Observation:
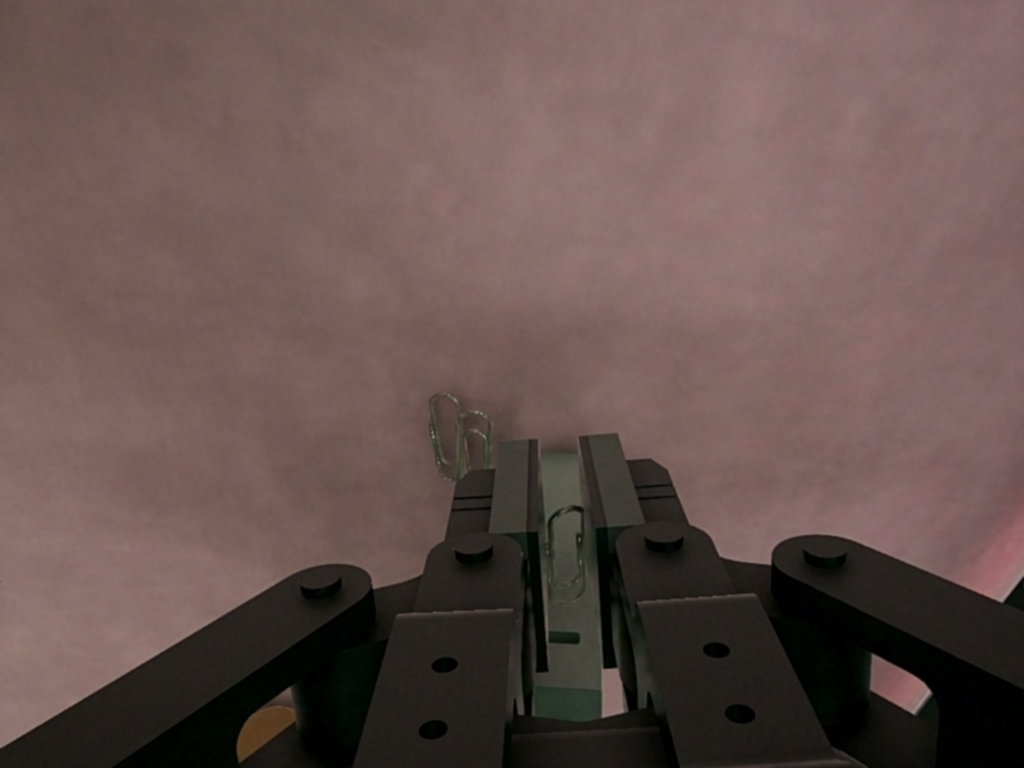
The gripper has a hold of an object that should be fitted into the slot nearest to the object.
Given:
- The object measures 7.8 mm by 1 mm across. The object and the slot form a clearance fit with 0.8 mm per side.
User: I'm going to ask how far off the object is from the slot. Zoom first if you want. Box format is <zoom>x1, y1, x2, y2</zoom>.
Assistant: <zoom>470, 470, 710, 710</zoom>
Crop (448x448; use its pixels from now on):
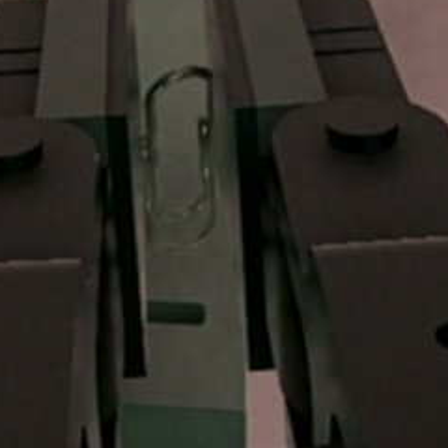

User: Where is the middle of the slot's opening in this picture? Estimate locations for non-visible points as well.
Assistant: (160, 312)

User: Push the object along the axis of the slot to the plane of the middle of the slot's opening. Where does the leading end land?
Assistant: (185, 309)

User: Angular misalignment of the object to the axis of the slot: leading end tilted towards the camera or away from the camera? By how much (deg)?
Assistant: 3° away

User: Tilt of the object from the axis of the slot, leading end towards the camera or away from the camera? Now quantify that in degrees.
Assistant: 3° away

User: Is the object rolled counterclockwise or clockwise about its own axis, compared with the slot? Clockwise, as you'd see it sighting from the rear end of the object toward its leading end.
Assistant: Counterclockwise

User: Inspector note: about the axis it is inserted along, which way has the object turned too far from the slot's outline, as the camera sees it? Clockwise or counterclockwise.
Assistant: counterclockwise

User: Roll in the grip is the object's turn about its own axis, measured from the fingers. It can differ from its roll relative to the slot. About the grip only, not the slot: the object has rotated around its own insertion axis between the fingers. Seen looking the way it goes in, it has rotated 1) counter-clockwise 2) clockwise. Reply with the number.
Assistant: 1

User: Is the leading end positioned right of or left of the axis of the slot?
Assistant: Right

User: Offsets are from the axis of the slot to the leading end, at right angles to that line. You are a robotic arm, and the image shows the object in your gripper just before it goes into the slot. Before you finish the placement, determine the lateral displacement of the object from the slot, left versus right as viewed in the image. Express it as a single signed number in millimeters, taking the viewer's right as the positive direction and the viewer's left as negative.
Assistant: +2.6 mm

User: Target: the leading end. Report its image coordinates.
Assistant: (184, 249)
